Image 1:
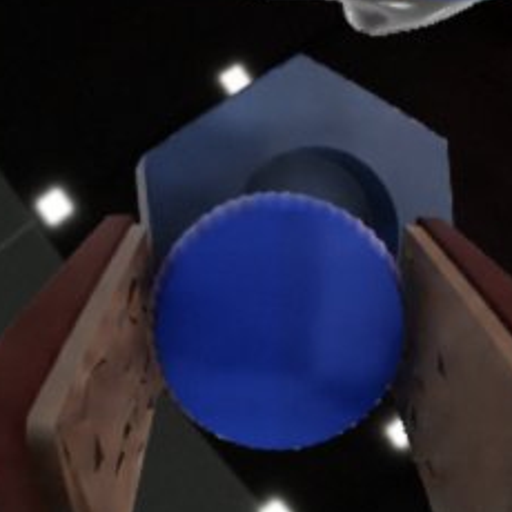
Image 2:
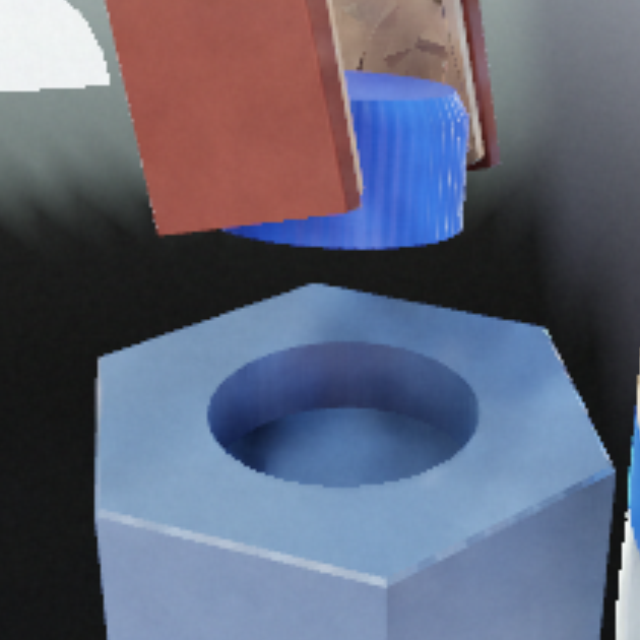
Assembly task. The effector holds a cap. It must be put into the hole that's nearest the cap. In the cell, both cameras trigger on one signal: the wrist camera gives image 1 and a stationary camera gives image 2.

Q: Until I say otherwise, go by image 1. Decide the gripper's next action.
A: Swing the cap's back end 7° toward the top of the picture and 12° away from the viewer, pivoting on its leading end. Shift the cap 11.4 mm toward the top of the picture and 10.3 mm away from the viewer. Then slide it straight in.
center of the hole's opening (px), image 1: [318, 237]
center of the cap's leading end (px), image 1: [273, 304]
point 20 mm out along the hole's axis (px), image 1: [372, 243]
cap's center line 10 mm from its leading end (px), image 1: [278, 323]
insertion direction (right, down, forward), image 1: [-0.25, -0.13, 0.96]
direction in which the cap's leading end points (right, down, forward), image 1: [-0.02, -0.20, 0.98]
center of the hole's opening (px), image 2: [344, 408]
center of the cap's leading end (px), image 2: [333, 219]
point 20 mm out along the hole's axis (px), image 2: [343, 252]
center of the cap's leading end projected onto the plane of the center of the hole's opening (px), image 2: [334, 342]
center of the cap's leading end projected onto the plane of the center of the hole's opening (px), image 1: [244, 289]
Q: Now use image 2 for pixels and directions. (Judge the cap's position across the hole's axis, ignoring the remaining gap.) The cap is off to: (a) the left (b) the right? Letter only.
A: a
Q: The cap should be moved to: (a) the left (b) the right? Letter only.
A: b
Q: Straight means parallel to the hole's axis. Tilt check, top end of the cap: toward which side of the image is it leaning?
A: Right
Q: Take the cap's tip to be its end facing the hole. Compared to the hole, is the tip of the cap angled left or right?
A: Left.
